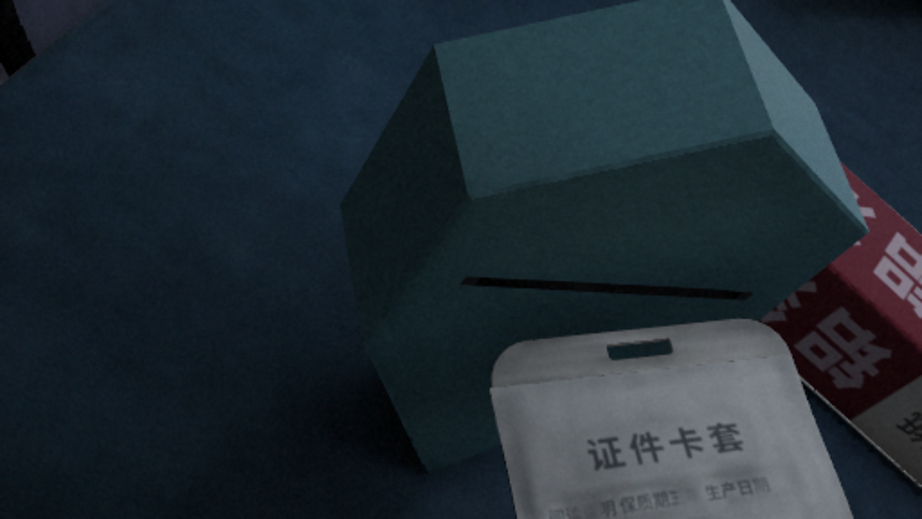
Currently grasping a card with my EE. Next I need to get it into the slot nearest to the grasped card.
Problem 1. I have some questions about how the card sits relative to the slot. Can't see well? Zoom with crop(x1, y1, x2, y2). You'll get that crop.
crop(390, 79, 830, 519)
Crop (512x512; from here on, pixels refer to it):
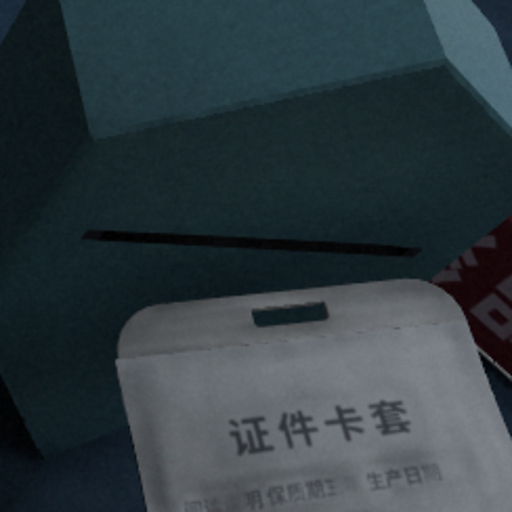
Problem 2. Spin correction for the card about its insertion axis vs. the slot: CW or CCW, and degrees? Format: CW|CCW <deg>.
CW 18
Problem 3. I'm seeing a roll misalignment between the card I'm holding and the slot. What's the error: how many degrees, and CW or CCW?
18° CCW
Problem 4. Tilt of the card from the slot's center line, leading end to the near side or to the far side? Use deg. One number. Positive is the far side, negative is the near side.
1
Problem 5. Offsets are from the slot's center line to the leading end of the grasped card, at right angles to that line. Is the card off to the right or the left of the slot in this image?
The right
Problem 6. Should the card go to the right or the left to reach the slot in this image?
The left
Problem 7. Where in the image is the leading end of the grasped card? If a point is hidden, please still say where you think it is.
[281, 291]
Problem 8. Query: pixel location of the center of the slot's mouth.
[263, 243]
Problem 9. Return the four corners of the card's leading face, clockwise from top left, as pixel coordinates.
[134, 306], [423, 274], [421, 277], [133, 309]
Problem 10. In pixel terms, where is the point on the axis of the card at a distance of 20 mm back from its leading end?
[314, 407]
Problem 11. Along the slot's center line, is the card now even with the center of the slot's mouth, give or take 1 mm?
no
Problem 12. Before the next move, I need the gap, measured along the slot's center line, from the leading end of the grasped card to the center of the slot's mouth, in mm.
9.8
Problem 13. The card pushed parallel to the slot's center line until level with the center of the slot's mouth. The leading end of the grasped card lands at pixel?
[265, 237]
